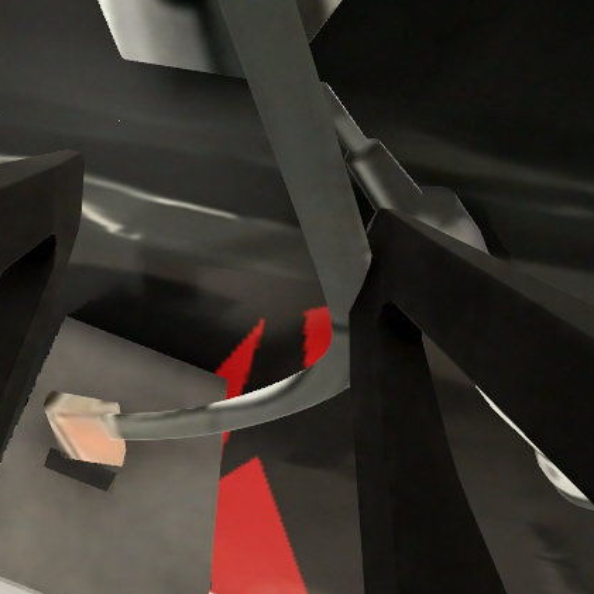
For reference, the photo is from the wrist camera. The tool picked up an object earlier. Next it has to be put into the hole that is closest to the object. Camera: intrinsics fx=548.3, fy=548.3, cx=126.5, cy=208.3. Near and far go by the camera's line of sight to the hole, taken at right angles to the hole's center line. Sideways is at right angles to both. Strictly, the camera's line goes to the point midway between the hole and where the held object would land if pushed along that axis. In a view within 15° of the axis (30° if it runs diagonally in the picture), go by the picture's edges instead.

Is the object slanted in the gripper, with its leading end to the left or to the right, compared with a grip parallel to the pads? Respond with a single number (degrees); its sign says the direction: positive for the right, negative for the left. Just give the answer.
2

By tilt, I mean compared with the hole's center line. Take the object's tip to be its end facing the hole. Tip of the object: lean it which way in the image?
Left

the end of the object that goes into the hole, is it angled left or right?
right

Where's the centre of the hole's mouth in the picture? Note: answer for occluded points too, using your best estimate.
[80, 470]

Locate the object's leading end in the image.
[89, 455]

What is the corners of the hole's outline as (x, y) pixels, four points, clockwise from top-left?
[50, 447], [117, 473], [112, 494], [43, 466]

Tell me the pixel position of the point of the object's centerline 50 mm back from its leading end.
[94, 302]

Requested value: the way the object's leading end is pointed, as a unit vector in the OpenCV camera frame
[-0.06, 0.82, 0.57]

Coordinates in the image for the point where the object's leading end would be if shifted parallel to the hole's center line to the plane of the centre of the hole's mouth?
[81, 472]
